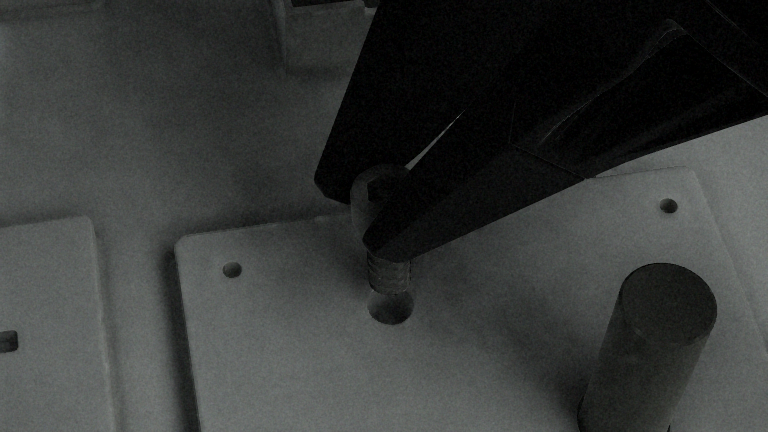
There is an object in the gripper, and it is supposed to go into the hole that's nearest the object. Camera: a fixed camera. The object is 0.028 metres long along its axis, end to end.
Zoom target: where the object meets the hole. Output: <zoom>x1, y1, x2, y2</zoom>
<zoom>340, 240, 440, 340</zoom>
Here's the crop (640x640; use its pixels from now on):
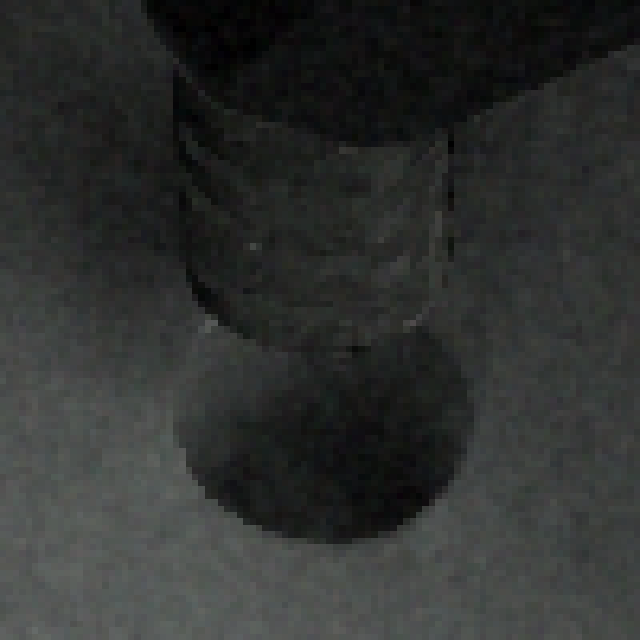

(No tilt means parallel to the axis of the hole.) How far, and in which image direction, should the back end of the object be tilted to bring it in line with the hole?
4° to the right

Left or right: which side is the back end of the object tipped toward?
Left

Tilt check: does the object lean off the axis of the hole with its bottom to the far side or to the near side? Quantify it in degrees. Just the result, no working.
near side, 1 degree

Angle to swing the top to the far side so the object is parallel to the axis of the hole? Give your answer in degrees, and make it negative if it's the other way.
-1

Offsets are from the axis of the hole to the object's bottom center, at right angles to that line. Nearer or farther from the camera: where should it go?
nearer

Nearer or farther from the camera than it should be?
farther

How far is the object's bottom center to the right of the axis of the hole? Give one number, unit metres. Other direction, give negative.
-0.0005
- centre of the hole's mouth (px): (321, 411)
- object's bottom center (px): (318, 253)
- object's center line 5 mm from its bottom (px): (314, 159)
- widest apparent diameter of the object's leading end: 276 px
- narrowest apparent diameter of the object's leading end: 226 px
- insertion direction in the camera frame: [-0.04, 0.57, 0.82]
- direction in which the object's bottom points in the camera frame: [0.02, 0.59, 0.81]
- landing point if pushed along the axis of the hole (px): (309, 363)
